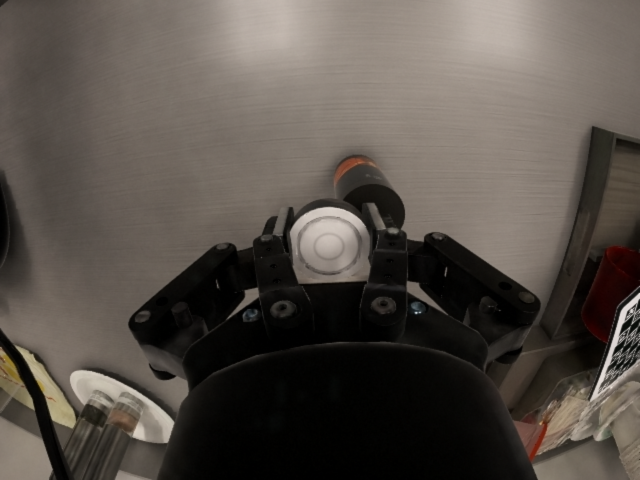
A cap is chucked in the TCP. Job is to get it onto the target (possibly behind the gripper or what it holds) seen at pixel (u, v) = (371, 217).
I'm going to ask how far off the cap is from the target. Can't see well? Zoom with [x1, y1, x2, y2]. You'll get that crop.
[200, 120, 470, 390]
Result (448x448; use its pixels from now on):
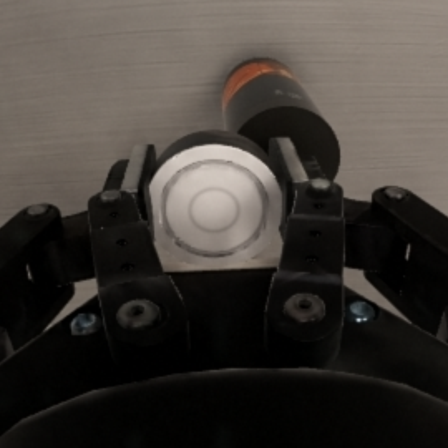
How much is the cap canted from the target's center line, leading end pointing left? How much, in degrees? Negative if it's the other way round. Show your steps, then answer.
Leading end at (213, 191)
10 mm back along its center line: (214, 206)
If it were straight, that would be at (214, 206)
The difference has a component of 0.1 px left
At about 3.39 px/mm, that's 0.1 / 3.39 = 0.0 mm
Its back end leans asin(0.0 / 10) = 0° that way
Answer: 0
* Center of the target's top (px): (284, 161)
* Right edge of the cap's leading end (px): (277, 179)
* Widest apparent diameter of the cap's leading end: 129 px
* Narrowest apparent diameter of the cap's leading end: 116 px
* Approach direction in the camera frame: [0.01, -0.46, 0.89]
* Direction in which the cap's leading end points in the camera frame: [0.02, -0.46, 0.89]
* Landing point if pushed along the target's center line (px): (212, 162)
